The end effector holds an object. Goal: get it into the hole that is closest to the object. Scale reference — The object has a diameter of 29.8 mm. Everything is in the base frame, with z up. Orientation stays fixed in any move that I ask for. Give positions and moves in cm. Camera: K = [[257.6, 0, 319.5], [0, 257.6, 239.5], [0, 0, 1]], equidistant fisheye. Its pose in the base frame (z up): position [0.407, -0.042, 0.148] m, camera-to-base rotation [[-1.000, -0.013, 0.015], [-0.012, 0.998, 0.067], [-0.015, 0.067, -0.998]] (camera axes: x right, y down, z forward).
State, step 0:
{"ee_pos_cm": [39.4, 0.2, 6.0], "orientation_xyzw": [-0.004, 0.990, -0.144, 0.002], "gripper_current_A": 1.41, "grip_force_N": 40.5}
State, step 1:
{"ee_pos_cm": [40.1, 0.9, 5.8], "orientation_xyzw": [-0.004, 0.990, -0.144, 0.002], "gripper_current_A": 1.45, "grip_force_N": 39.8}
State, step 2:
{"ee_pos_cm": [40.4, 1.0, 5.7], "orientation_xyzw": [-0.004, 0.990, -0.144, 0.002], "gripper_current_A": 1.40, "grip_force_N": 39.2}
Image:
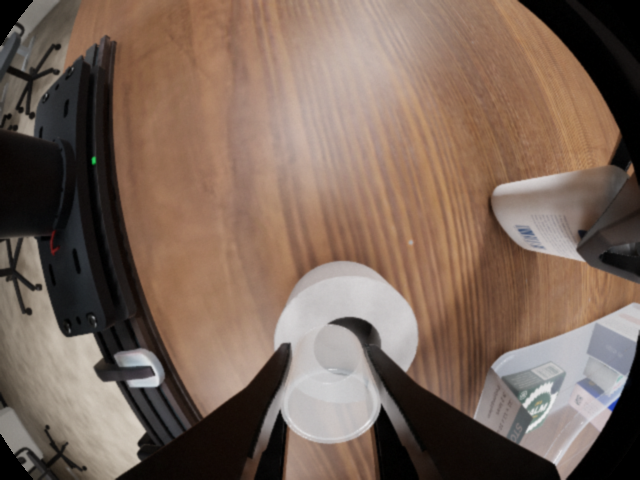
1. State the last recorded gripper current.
1.40 A
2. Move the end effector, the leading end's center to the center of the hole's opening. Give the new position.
[39.5, 0.8, 5.3]
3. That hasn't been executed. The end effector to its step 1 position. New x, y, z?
[40.1, 0.9, 5.8]
